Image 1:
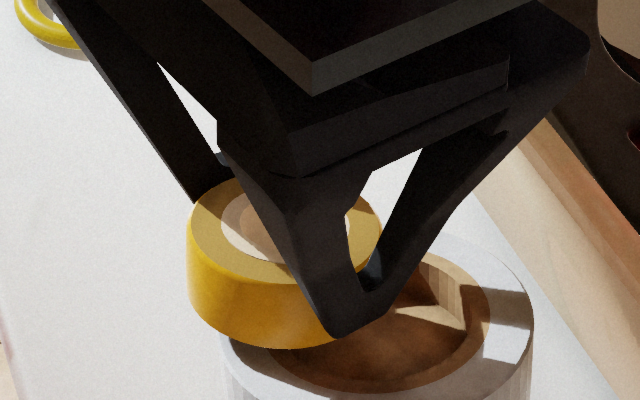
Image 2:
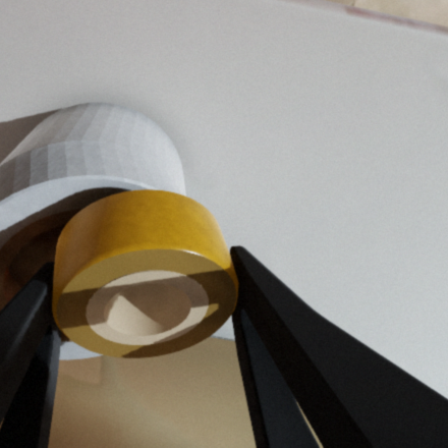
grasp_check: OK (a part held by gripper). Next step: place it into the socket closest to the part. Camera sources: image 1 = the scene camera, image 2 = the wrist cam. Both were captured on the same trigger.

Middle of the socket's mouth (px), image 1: x=373, y=313
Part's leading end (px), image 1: x=281, y=288
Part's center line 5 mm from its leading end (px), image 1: x=282, y=271
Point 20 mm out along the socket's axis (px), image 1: x=370, y=241
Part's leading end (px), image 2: x=139, y=248
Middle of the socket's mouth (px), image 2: x=84, y=281
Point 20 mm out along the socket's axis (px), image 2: x=91, y=343
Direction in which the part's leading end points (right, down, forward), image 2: [-0.09, -0.59, 0.80]
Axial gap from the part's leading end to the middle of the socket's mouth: 5 mm
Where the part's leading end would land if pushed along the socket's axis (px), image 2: x=136, y=235
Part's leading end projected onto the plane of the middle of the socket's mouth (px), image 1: x=283, y=305
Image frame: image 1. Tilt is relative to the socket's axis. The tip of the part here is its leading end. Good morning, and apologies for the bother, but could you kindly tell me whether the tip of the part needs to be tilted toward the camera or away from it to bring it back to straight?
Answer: Toward
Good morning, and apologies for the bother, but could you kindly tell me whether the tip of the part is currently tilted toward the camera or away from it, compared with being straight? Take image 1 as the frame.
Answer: Away
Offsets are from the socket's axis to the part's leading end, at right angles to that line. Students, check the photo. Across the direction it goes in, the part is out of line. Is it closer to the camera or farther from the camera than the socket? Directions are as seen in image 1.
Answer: Farther
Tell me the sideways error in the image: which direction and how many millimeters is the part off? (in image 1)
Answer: Left, 20 mm
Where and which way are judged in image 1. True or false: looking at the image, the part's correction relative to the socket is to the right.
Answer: True
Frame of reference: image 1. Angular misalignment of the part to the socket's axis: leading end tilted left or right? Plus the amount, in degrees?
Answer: Left, 7 deg
